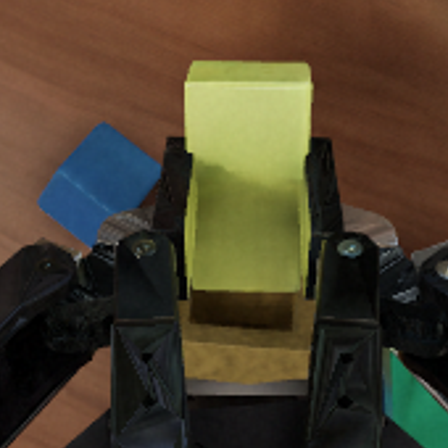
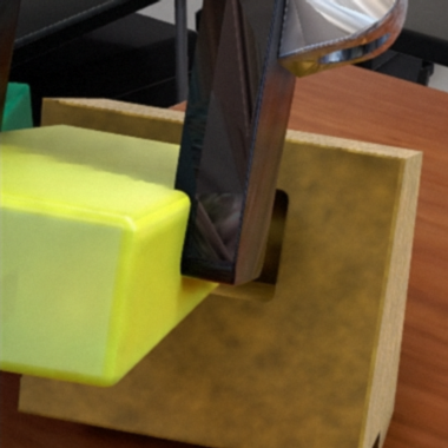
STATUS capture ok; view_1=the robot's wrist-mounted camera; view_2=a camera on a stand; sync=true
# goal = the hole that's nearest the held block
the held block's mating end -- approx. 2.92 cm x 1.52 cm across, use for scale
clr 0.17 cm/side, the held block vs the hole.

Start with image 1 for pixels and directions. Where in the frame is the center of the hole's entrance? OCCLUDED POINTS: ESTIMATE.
[244, 307]

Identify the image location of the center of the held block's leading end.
[247, 276]

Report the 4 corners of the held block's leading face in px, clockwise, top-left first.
[195, 259], [299, 261], [301, 293], [191, 291]

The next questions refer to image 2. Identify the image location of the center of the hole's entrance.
[183, 231]

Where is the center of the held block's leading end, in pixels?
[153, 193]

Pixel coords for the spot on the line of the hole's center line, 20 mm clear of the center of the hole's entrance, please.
[133, 249]

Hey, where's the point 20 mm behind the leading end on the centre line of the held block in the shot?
[106, 213]

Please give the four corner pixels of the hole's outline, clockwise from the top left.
[91, 157], [289, 191], [274, 304], [81, 270]

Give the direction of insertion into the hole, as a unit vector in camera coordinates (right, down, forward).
[0.09, -0.18, 0.98]

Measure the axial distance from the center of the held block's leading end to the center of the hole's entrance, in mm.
18.2

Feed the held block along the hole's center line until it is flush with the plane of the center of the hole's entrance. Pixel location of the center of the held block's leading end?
[197, 183]

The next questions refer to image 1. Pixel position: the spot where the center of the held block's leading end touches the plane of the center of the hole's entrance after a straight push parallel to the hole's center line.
[240, 325]

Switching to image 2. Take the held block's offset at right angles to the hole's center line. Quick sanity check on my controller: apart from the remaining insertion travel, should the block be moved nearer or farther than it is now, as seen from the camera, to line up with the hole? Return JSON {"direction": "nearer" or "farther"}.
{"direction": "farther"}

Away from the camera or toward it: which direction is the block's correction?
Away from the camera.

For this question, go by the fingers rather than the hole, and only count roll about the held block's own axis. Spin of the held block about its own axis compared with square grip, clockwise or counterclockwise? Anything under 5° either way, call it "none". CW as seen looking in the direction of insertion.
none

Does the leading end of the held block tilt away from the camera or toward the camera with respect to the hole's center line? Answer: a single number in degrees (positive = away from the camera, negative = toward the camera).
5

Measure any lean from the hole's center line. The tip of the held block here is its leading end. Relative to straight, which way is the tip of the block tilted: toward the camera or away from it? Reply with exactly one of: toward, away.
away

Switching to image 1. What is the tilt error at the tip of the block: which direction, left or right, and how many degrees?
Right, 6°

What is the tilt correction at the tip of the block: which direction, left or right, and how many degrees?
Left, 6°

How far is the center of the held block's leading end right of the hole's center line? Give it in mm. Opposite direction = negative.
-0.6

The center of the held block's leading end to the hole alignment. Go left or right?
Right
